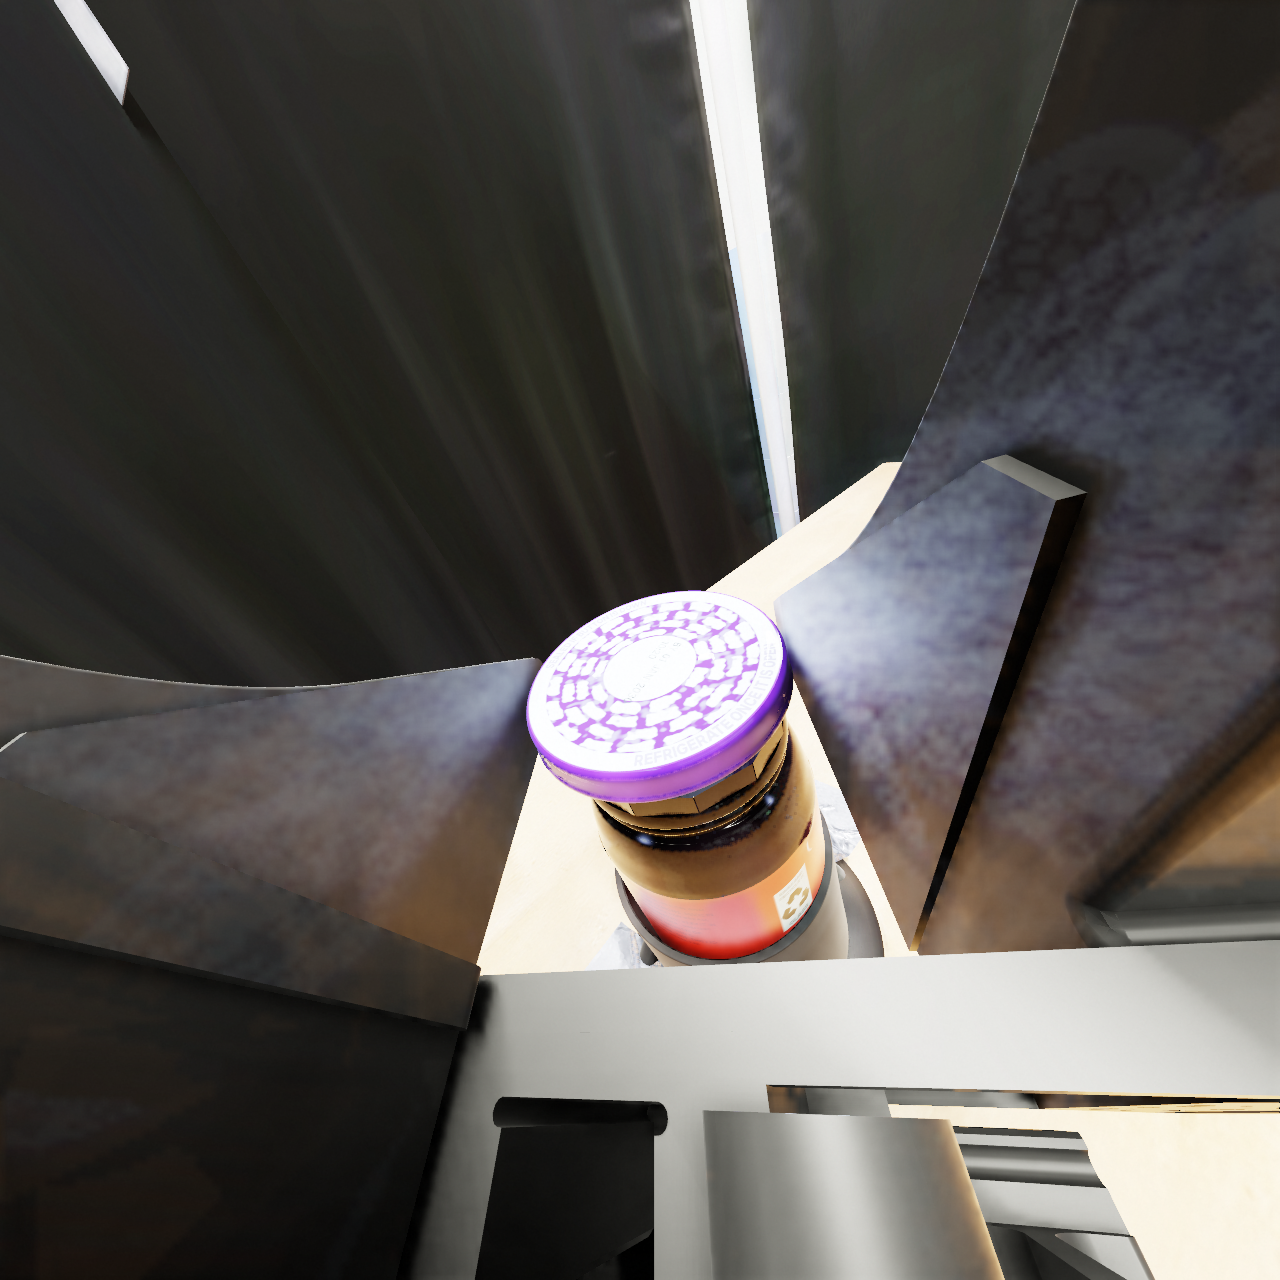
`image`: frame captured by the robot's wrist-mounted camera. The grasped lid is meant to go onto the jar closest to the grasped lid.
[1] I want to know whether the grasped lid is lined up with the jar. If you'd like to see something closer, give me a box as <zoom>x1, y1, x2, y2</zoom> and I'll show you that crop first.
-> <zoom>450, 560, 890, 1000</zoom>
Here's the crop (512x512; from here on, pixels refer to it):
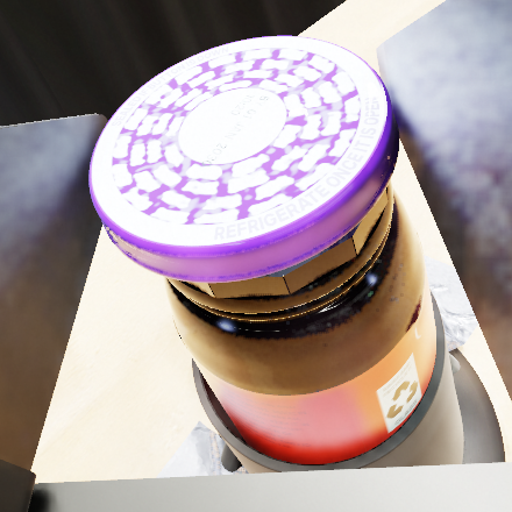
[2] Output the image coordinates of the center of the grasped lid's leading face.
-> (240, 146)
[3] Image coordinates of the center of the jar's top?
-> (256, 172)
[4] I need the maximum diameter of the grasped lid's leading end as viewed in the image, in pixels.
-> 311 px
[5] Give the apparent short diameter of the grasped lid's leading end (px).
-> 210 px
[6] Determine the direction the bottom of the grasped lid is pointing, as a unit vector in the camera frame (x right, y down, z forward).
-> [0.30, 0.77, 0.56]
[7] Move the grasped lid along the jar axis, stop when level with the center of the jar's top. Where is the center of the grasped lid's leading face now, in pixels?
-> (256, 188)
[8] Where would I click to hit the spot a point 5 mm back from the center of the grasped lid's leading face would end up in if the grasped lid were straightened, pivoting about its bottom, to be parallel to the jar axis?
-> (233, 129)
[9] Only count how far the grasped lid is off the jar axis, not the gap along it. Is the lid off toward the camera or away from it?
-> toward
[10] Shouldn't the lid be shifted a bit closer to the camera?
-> No
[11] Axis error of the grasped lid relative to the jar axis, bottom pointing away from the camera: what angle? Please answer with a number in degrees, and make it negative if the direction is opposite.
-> 3
